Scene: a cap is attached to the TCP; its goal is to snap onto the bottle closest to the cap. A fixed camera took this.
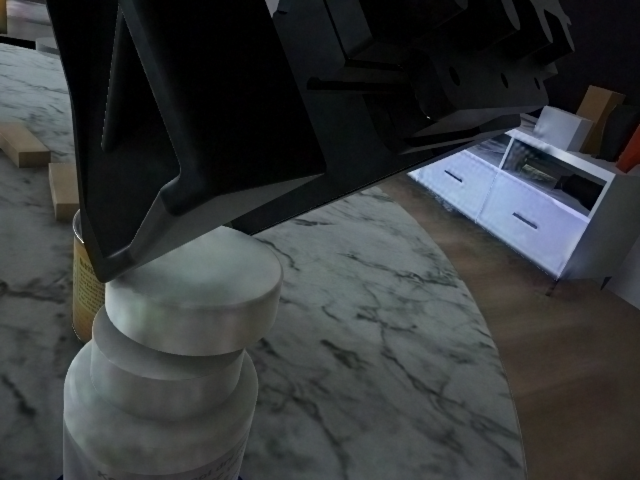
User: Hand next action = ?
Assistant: Shift the cap 4 mm left and 7 mm closer to the camera. Then slide it straight on.

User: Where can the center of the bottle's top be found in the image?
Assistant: [174, 324]

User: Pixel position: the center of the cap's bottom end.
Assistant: [194, 302]

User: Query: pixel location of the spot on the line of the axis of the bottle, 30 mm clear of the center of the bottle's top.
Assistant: [187, 228]

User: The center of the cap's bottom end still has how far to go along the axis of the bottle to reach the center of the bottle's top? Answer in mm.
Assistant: 3 mm

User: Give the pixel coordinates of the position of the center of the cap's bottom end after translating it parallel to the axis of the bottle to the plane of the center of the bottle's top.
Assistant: [193, 310]
